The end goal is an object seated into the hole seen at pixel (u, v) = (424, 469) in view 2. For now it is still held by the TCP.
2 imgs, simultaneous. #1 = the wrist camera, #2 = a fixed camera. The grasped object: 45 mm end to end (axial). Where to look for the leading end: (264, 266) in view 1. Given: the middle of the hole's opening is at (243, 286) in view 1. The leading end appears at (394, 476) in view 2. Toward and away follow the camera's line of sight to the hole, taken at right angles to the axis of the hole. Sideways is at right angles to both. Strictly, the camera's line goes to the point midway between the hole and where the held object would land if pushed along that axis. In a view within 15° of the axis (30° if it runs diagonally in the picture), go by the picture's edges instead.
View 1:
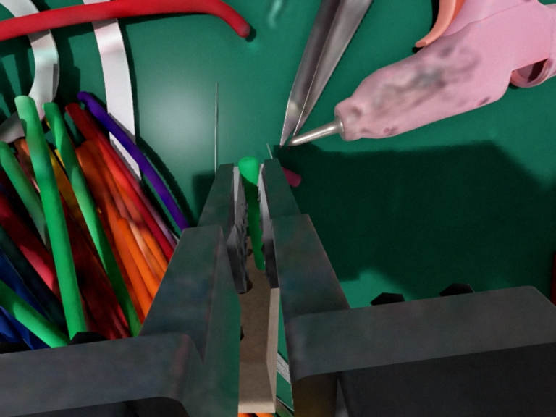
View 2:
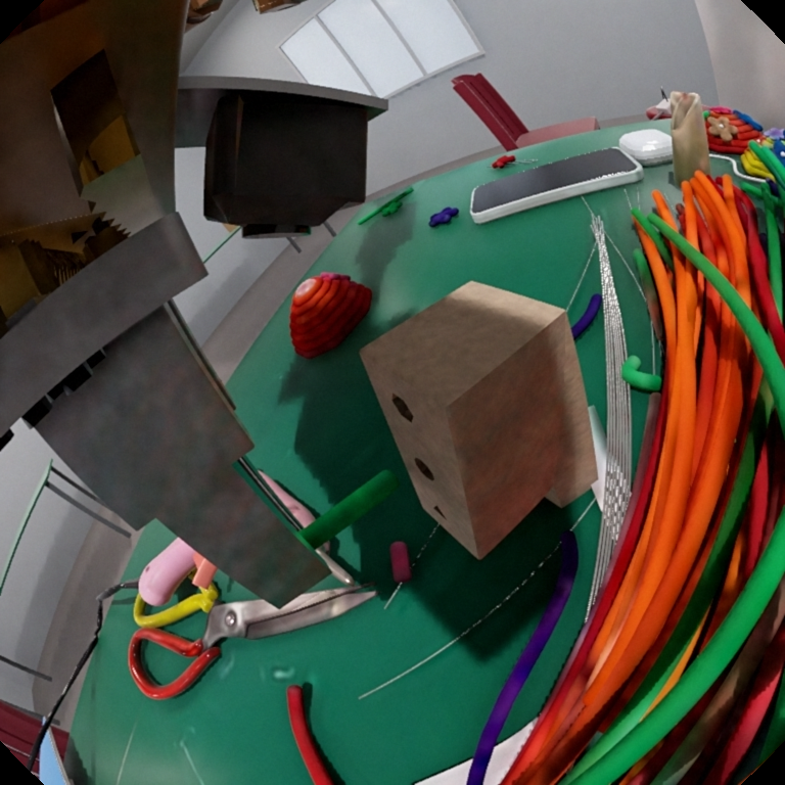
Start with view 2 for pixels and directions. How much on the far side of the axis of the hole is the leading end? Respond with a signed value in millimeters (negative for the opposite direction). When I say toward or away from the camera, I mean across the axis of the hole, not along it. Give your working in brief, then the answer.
View 2: leading end at (394, 476), hole at (424, 469)
View 1: leading end at (264, 266), hole at (243, 286)
Let g be the gap along the axis, d the offset away from view 2's camera, and s the offset downward in view 2
s ≈ -3.0 mm
In view 2 it looks 6.8 mm out along the axis: 0.97 g + 0.25 d = 6.8
In view 1 it looks 9.2 mm across the axis (right is positive): 0.79 d - 0.61 s = 9.2
Solving: g = 4.6 mm, d = 9.3 mm
Answer: +9.3

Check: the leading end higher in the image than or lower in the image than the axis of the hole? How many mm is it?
higher, 3.0 mm
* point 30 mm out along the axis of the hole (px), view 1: (230, 222)
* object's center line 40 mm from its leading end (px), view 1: (249, 173)
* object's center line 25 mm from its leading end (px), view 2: (313, 536)
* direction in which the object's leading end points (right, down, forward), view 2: [0.78, -0.54, 0.33]
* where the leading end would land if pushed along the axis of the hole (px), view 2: (409, 465)
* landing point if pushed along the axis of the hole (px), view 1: (265, 274)
